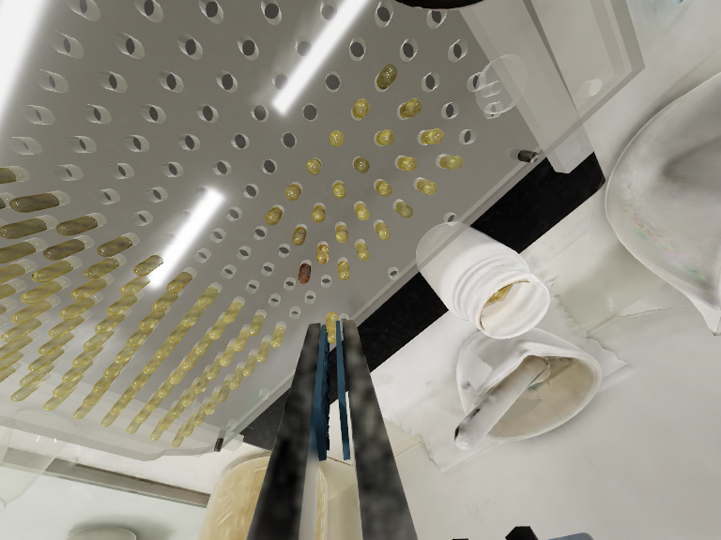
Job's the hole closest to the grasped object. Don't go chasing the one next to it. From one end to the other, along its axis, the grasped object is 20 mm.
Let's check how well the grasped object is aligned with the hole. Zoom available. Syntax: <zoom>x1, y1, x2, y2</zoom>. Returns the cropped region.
<zoom>270, 260, 370, 360</zoom>
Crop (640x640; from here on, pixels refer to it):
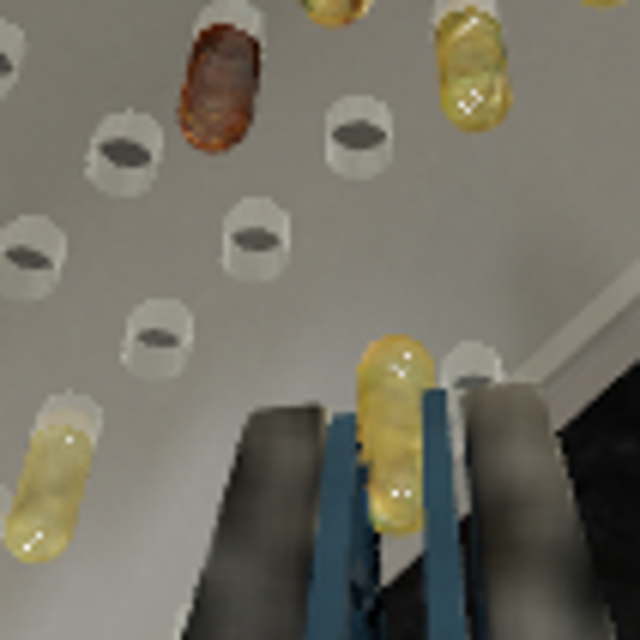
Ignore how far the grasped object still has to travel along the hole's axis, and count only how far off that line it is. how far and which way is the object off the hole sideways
3.2 mm right
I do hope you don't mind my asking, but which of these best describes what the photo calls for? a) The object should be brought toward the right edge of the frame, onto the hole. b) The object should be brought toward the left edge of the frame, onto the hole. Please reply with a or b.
b
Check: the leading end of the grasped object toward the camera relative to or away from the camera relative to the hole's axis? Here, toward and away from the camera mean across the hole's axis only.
away
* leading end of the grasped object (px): (395, 349)
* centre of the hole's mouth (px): (358, 150)
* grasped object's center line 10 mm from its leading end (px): (398, 432)
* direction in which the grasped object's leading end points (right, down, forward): [-0.13, -0.46, 0.88]
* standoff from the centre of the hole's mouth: 26.1 mm
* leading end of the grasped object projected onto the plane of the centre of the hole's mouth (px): (392, 181)
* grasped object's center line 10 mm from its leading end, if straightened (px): (397, 431)
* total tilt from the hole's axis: 1°
